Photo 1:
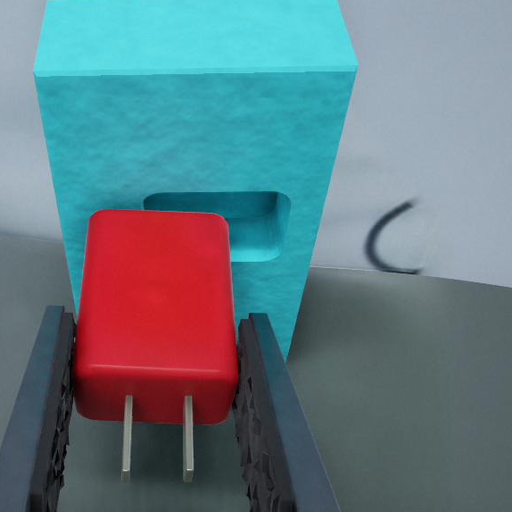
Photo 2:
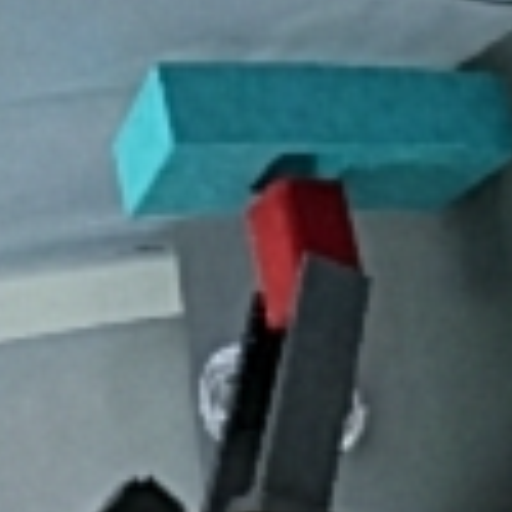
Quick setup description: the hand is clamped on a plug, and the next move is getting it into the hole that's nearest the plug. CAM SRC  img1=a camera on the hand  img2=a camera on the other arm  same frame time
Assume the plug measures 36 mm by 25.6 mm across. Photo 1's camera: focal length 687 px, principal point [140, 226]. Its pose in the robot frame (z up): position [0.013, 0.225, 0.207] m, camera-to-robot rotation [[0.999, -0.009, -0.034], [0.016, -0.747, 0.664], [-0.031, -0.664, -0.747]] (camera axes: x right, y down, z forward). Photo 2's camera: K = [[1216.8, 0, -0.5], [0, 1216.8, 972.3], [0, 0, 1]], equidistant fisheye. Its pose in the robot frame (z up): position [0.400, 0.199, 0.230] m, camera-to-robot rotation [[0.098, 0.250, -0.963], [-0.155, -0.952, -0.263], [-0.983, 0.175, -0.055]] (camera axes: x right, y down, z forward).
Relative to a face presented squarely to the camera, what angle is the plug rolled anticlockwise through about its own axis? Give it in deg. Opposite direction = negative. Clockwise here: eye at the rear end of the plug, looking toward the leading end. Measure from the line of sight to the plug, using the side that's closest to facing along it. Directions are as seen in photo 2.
-26
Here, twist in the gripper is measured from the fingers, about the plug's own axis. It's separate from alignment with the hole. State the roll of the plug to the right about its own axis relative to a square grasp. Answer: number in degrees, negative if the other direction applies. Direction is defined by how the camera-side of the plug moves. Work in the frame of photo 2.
-1
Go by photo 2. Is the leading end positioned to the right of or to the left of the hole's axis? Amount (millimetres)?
Left, 4 mm
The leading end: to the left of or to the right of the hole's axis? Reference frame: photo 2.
Left
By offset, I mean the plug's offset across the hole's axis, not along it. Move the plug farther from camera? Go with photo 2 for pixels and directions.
No
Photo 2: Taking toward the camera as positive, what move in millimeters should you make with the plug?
15 mm
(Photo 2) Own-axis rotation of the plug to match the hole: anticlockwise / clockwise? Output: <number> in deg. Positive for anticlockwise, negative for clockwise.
3
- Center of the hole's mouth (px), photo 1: [214, 228]
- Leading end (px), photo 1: [156, 239]
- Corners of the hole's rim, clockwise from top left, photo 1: [140, 192], [294, 190], [280, 261], [143, 262]
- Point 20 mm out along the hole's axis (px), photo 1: [218, 289]
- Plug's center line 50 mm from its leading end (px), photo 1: [153, 416]
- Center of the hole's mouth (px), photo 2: [301, 173]
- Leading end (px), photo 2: [293, 193]
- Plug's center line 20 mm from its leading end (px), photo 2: [304, 246]
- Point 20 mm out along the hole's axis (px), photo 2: [312, 226]
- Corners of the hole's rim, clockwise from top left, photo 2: [279, 152], [360, 152], [320, 192], [244, 193]
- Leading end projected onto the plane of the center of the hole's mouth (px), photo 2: [292, 188]
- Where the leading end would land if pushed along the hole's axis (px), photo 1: [156, 234]
